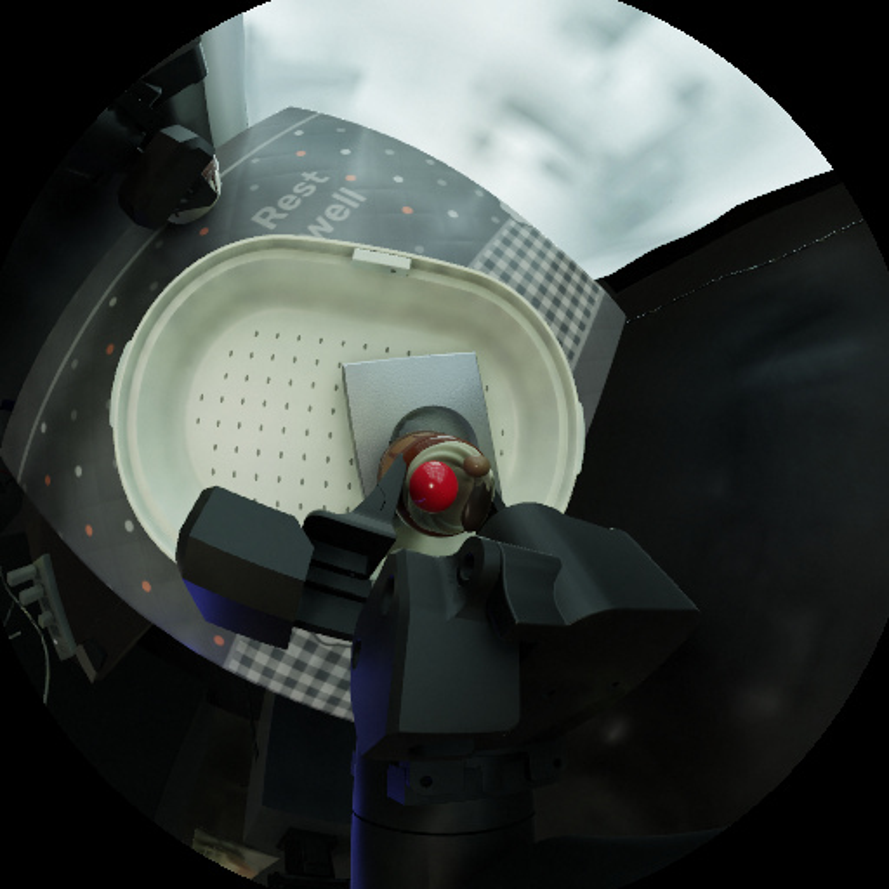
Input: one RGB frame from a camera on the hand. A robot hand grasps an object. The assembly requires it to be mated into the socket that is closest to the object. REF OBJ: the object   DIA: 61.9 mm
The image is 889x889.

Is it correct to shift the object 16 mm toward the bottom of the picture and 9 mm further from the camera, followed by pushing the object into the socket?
No. That move goes the wrong way. Tilt the object's back end 5° toward the top of the picture and 2° further from the camera, pivoting on its leading end. Shift the object 16 mm toward the top of the picture and 9 mm further from the camera. Then guide it straight in.
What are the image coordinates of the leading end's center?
(424, 477)
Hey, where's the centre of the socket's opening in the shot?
(436, 452)
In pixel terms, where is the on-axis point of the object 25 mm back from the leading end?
(435, 482)
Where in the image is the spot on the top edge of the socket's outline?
(434, 404)
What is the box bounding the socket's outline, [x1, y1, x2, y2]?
[388, 405, 479, 499]
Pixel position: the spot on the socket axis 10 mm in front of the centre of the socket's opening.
(440, 451)
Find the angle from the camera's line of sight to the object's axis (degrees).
15
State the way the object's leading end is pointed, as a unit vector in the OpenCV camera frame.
[-0.30, -0.02, 0.95]
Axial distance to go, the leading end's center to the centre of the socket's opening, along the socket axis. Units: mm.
Hard to tell at this size: about 0 to 14 mm. A closer look would settle it.
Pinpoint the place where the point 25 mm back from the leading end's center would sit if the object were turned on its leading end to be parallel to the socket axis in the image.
(436, 478)
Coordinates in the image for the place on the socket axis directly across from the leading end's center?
(437, 452)
